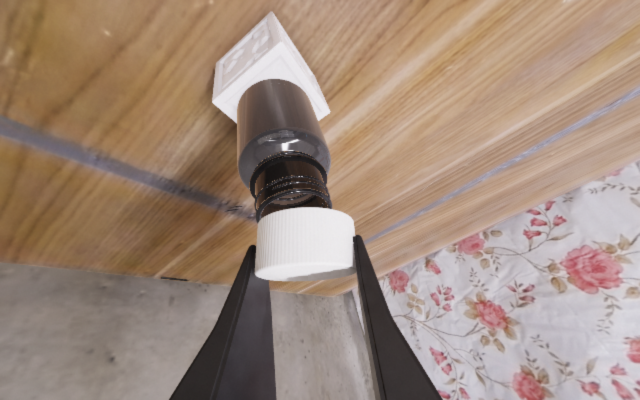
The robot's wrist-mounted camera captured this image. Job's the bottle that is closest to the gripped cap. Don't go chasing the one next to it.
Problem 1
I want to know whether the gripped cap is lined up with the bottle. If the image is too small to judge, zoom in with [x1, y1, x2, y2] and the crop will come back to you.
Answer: [220, 110, 400, 290]
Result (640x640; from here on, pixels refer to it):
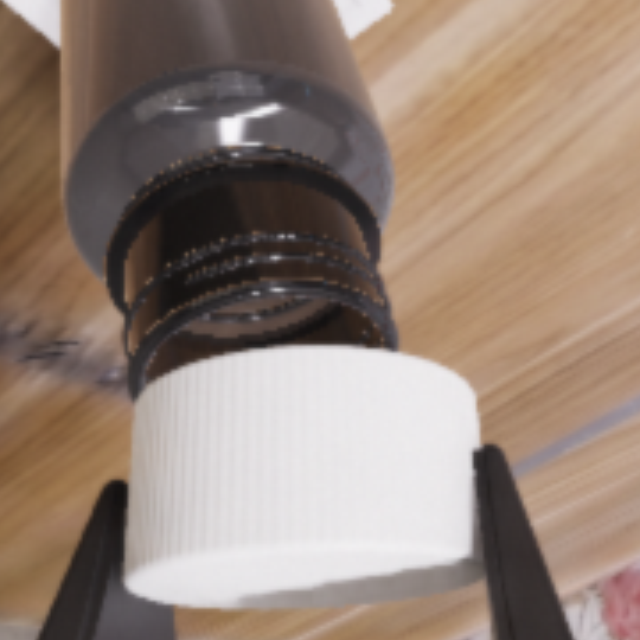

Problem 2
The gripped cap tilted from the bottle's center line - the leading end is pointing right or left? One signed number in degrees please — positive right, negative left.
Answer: 10

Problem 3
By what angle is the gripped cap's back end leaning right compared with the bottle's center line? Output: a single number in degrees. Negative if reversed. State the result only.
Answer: -10

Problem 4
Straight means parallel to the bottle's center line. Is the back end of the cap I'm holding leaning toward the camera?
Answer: No.

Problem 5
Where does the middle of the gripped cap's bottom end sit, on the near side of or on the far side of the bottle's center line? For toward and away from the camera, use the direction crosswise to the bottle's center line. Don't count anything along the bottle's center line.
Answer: Near side
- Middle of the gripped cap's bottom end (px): x=307, y=413
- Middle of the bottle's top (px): x=269, y=377
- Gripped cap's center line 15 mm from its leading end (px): x=310, y=550
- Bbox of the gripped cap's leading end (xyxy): [134, 344, 474, 461]
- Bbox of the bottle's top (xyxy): [127, 288, 401, 448]
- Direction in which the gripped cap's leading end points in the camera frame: [-0.05, -0.90, 0.44]
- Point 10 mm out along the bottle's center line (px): x=283, y=449
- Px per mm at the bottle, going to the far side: 4.6
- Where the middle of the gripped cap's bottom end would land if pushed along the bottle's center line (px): x=293, y=352
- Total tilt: 15°
